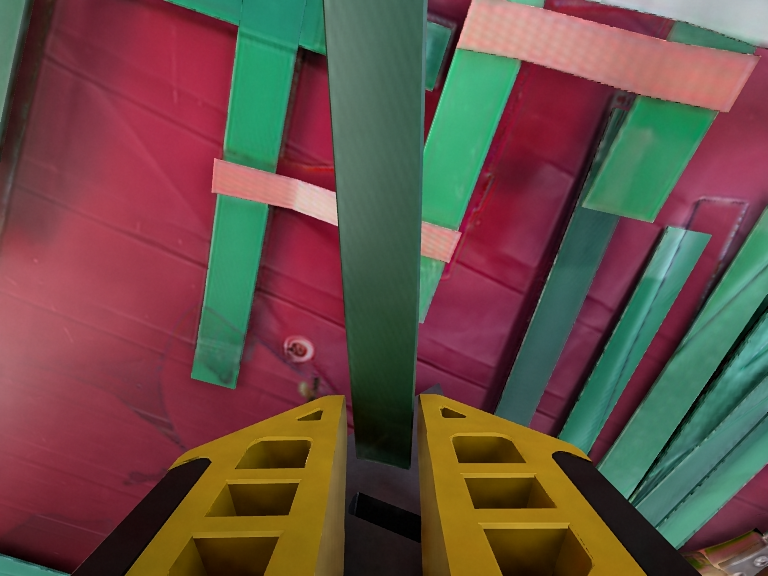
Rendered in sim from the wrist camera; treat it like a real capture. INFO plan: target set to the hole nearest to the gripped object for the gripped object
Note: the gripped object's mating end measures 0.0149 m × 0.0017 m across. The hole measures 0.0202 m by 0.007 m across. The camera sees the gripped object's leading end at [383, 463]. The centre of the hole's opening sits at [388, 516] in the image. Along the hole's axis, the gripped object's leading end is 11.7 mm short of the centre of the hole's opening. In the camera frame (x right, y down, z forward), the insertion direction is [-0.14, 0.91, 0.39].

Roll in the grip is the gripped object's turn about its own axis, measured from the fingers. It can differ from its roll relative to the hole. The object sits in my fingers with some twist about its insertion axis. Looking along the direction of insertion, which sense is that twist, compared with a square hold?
Clockwise
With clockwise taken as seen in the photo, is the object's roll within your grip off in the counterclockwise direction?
No
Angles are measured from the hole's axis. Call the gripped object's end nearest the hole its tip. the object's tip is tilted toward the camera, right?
no
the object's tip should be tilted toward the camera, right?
yes
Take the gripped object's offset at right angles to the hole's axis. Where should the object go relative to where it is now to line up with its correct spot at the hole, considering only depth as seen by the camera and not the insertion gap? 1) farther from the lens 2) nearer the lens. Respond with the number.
2
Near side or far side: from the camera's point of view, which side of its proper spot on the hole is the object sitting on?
Far side
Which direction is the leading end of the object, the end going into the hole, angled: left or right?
right
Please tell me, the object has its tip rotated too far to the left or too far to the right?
Too far to the right.
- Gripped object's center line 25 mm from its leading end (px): [378, 387]
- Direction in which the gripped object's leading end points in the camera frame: [0.04, 0.87, 0.50]
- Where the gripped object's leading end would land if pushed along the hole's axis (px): [376, 497]
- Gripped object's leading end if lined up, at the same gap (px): [395, 481]
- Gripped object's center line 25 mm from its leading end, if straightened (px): [398, 379]
